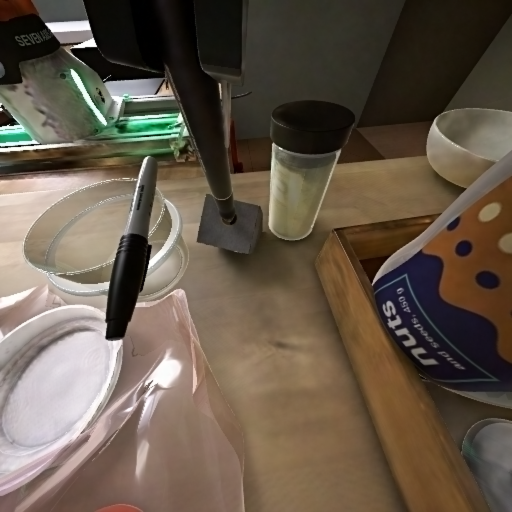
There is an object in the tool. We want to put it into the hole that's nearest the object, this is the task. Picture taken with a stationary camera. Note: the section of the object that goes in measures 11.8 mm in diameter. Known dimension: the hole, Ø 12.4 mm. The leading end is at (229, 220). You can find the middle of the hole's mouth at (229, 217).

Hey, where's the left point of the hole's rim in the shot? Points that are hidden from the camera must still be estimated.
(221, 217)
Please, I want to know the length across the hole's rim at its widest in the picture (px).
16 px
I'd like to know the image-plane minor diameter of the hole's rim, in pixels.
15 px
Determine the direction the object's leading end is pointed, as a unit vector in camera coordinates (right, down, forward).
[-0.07, 0.11, 0.99]
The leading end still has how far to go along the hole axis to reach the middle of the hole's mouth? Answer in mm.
Unclear at this size: probably 0 to 4 mm. A closer look would settle it.
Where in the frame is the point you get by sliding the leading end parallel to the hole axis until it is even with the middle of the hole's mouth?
(229, 220)
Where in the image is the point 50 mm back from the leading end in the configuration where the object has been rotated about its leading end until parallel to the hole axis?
(207, 210)
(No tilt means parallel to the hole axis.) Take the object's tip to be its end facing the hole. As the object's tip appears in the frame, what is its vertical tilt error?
Tip tilted down
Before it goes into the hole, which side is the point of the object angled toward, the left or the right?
It's angled toward the left.
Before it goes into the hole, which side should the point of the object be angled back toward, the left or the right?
It should be angled back toward the right.
